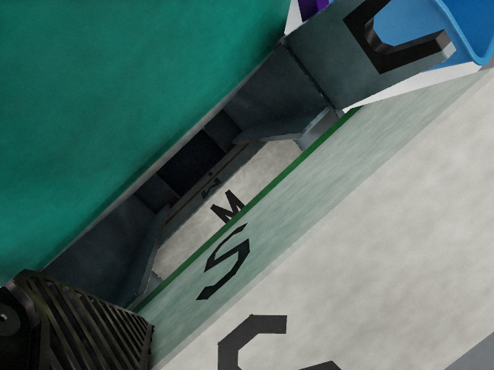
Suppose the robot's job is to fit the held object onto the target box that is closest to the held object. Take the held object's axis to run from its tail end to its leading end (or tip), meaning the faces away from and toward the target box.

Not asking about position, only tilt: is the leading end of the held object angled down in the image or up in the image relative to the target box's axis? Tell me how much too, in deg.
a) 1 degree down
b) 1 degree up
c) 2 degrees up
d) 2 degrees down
c

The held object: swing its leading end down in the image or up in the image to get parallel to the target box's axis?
down

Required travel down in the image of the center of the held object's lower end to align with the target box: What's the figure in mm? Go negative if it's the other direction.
+0.8

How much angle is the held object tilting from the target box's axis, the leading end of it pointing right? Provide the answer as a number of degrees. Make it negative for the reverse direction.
+11
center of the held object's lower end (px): [264, 252]
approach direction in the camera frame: [-0.22, -0.13, 0.97]
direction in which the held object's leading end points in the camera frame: [-0.02, -0.17, 0.99]

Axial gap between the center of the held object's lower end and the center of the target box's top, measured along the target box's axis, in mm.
Can't tell exactly at this size: probably 61 to 82 mm. A closer look would settle it.
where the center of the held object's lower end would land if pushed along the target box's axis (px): [234, 212]
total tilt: 12 degrees
